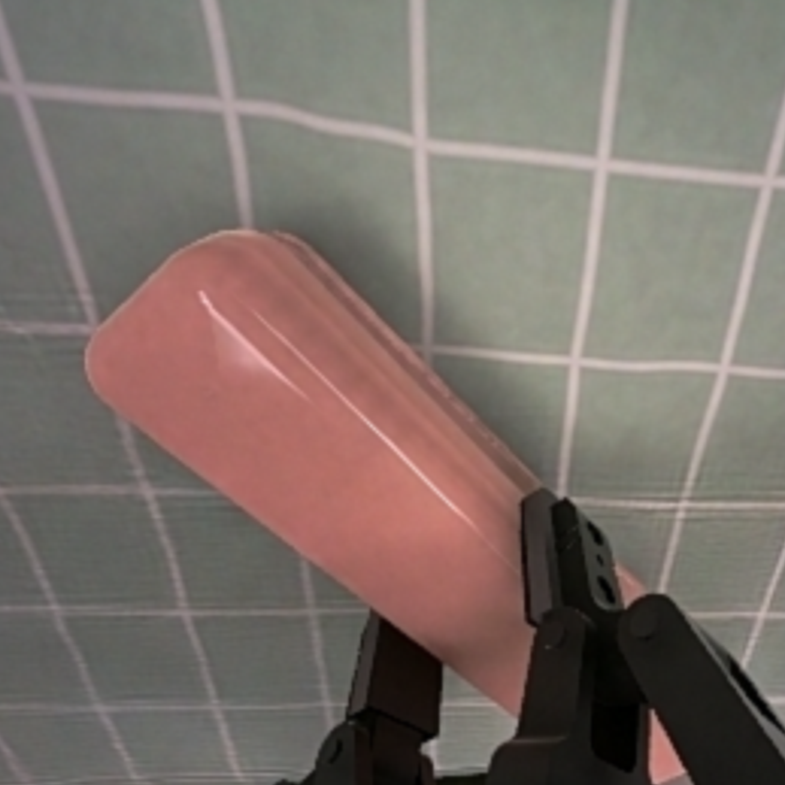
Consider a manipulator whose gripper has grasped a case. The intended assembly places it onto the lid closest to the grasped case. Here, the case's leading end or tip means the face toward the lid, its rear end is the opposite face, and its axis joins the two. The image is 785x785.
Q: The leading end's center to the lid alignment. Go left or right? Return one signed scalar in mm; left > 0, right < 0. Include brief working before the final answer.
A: Leading end at [482, 554], lid at [481, 537]
Gap along the axis ≈ 13.1 mm
Pushed straight on, it lands at [484, 523]
Its miss has a component of 2.0 px right
Scale that way ≈ 3.39 px/mm
Offset = 2.0 / 3.39 = 0.6 mm
Answer: +0.6
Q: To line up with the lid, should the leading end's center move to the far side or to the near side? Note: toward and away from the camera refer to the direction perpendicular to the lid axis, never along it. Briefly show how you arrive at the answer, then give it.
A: Leading end at [482, 554], lid at [481, 537]
Gap along the axis ≈ 13.1 mm
Pushed straight on, it lands at [484, 523]
Its miss has a component of 14.2 px to the near side
Scale that way ≈ 2.6 px/mm
Offset = 14.2 / 2.6 = 5.5 mm
Answer: Far side
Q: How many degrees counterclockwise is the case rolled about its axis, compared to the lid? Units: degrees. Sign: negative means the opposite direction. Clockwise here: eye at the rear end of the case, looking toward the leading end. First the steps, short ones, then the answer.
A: Across its leading end, its midline runs from [178, 274] to [665, 723]
Matched to the lid, that would run from [178, 274] to [666, 722]
So it's rolled about 0°
Answer: 0
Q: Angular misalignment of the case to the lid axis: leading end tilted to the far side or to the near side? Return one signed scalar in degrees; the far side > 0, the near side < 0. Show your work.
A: Leading end at [482, 554]
20 mm back along its center line: [473, 611]
If it were straight, that would be at [479, 611]
The difference has a component of 0.0 px to the far side
At about 2.86 px/mm, that's 0.0 / 2.86 = 0.0 mm
Its rear end leans asin(0.0 / 20) = 0° that way
Answer: 0
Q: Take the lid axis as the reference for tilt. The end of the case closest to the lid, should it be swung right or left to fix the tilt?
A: It should be swung left.
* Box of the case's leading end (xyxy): [137, 228, 708, 738]
